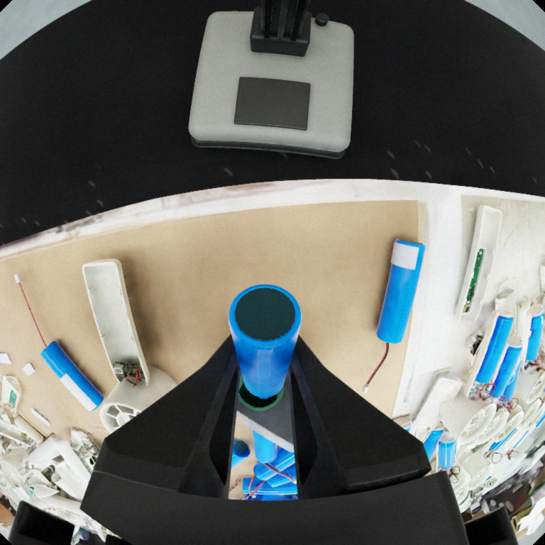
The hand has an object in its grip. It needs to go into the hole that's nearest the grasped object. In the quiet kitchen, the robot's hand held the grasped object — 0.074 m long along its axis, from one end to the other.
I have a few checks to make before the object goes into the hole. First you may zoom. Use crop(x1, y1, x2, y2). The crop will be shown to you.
crop(190, 300, 340, 450)
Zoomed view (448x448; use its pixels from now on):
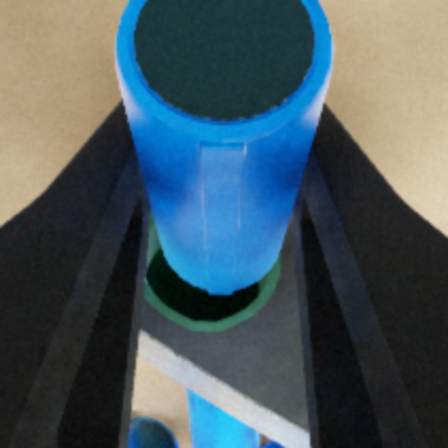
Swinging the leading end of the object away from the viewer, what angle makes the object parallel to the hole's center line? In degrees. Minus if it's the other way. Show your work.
If it were straight, the object would be seen about 17° from end-on
It's seen about 15° from end-on
Its back end leans 17 - 15 = 2° toward the viewer, so its leading end points away from the viewer
Answer: -2
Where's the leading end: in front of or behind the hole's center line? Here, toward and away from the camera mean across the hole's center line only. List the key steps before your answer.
Leading end at (221, 237), hole at (206, 259)
Gap along the axis ≈ 1.4 mm
Pushed straight in, it lands at (220, 239)
Its miss has a component of 22.2 px away from the viewer
Scale that way ≈ 5.1 px/mm
Offset = 22.2 / 5.1 = 4.4 mm
Answer: Behind
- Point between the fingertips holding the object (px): (222, 125)
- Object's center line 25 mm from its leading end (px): (221, 195)
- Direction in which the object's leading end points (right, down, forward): [-0.03, 0.62, 0.78]
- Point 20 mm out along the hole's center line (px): (213, 227)
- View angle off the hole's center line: 15°
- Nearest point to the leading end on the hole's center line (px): (207, 257)
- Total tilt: 4°
